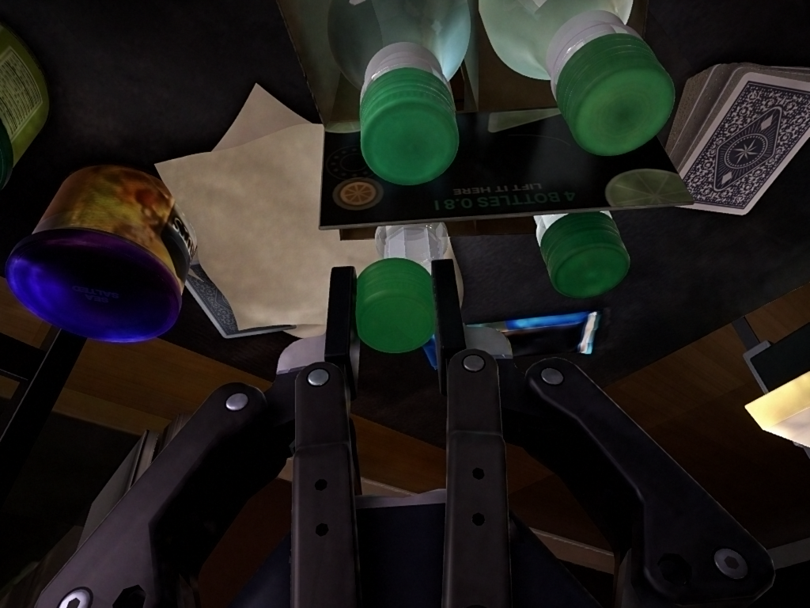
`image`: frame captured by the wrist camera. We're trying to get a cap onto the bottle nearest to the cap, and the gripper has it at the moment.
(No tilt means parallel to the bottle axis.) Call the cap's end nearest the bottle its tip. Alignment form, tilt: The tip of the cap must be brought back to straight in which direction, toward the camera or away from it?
The tip must be brought back 9° toward the camera.

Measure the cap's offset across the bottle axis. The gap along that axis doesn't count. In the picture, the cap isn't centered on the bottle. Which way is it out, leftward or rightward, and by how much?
Leftward, 7 mm

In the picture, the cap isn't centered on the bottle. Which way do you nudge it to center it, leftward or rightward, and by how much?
Rightward, 7 mm

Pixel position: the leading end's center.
[394, 287]

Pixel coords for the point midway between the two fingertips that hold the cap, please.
[395, 287]

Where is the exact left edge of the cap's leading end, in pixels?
[355, 290]

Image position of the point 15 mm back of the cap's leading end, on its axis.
[396, 318]

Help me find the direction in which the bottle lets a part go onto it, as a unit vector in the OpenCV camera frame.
[-0.05, -0.75, 0.67]

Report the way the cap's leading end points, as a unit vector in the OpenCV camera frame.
[-0.04, -0.63, 0.78]

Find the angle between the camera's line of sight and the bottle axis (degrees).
46°

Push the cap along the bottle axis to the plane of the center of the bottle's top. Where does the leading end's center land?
[394, 279]
